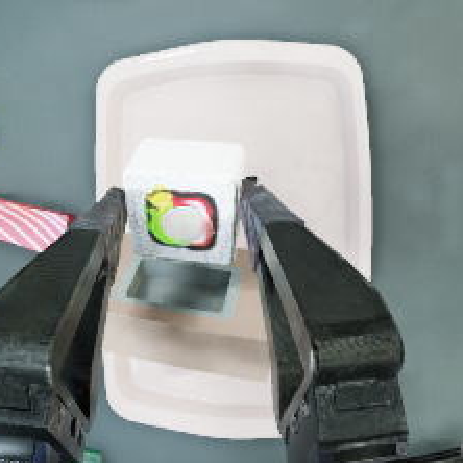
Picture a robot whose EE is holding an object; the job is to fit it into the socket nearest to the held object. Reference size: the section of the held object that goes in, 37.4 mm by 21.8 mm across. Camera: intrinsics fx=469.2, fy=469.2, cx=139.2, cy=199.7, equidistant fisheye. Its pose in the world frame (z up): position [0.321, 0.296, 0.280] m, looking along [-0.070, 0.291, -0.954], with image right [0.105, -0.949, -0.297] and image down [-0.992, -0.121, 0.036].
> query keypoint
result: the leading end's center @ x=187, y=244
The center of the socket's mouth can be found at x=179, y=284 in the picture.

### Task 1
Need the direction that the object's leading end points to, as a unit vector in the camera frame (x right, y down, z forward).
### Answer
[0.07, 0.81, 0.58]
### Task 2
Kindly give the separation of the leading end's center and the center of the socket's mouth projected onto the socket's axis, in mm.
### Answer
23.2 mm
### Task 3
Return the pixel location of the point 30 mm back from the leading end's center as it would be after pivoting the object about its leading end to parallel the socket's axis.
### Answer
x=186, y=176
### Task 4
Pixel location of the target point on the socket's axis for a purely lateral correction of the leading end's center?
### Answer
x=178, y=241
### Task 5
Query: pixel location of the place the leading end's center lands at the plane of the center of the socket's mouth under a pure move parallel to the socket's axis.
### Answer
x=188, y=286
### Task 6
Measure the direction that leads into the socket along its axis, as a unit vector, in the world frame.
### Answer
[-0.83, 0.00, -0.55]
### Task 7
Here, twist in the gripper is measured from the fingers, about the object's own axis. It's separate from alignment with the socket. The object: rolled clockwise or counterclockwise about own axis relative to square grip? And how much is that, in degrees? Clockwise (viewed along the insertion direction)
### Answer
clockwise, 11 deg
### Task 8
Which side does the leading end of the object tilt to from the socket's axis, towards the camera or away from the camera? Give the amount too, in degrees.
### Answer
towards, 1 deg
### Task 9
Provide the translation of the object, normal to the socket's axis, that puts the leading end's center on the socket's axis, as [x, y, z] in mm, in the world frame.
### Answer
[0.3, 3.8, -0.5]
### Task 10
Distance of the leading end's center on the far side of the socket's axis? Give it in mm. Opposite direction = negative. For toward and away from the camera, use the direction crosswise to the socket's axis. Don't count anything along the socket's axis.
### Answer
-1.5
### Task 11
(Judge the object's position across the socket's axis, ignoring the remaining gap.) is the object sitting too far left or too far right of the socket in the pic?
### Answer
too far right
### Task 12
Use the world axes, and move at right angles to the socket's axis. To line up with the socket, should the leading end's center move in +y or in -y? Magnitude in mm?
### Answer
+y, 3.8 mm
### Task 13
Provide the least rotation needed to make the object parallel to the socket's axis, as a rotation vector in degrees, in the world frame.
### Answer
[0, -1, 0]
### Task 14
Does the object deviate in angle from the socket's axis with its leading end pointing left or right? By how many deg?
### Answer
0 deg
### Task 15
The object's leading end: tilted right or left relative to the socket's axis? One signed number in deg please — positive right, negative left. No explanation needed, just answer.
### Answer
0
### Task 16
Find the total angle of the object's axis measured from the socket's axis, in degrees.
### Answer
1 deg
